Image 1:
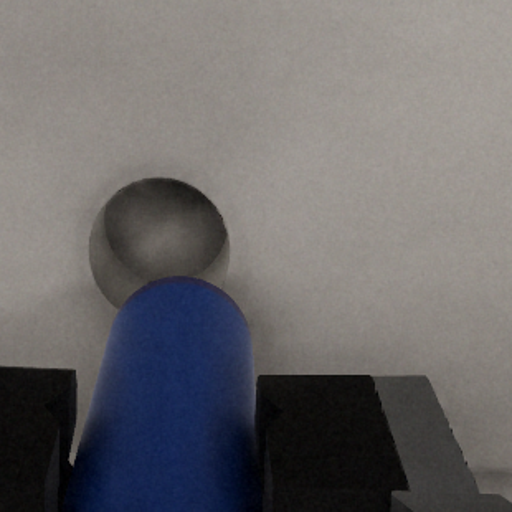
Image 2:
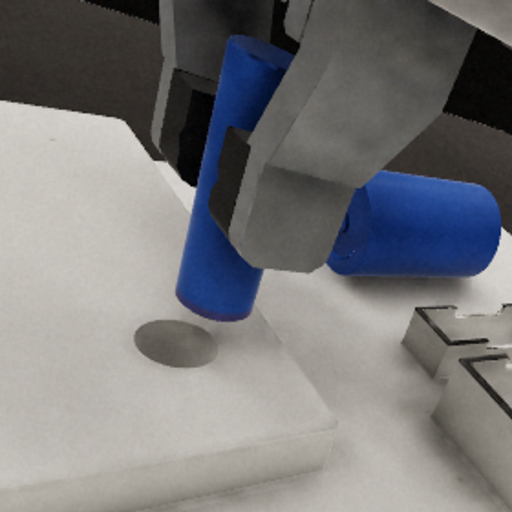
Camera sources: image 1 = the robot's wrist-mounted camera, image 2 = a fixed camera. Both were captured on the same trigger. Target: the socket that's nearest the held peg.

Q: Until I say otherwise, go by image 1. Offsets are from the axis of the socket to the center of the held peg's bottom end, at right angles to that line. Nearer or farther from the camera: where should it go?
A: nearer
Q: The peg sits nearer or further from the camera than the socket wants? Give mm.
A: Further, 7.5 mm.
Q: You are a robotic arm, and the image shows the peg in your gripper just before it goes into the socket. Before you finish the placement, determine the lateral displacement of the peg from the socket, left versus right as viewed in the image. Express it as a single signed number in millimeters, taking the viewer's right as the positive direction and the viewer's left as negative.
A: +4.3 mm
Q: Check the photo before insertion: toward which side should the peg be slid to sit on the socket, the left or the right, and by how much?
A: The left, 4.3 mm
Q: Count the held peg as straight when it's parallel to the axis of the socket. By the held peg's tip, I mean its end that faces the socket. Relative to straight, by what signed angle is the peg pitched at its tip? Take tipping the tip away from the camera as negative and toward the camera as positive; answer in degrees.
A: +4°
